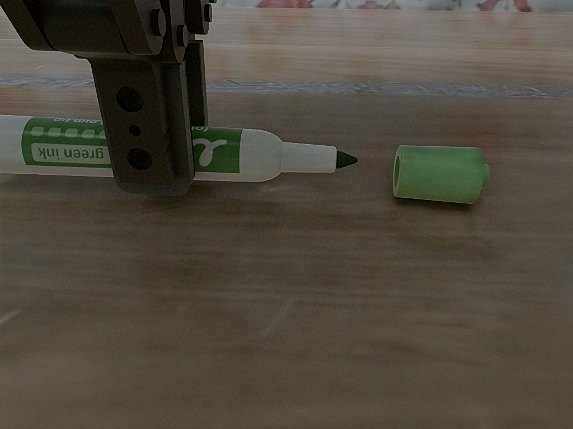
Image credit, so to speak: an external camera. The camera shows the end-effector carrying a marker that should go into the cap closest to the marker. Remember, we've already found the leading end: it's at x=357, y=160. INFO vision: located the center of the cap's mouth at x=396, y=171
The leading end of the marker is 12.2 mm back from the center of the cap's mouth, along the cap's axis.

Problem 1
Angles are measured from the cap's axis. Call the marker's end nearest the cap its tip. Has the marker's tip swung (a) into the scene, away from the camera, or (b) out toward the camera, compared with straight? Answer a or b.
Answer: a
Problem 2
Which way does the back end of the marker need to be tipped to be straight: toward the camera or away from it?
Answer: The back end needs to be tipped away from the camera.
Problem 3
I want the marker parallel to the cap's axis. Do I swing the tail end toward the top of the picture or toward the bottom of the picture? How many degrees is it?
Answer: 1 deg up
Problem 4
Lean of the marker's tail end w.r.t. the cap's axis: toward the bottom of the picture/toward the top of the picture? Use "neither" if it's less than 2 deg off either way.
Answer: neither
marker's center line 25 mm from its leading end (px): x=275, y=156
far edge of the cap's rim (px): x=394, y=170
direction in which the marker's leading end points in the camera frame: [1.00, 0.05, -0.02]
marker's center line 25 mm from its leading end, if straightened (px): x=275, y=155
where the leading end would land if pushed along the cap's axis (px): x=398, y=162
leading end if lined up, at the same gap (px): x=356, y=168
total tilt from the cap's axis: 4 deg
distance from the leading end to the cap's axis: 2.7 mm
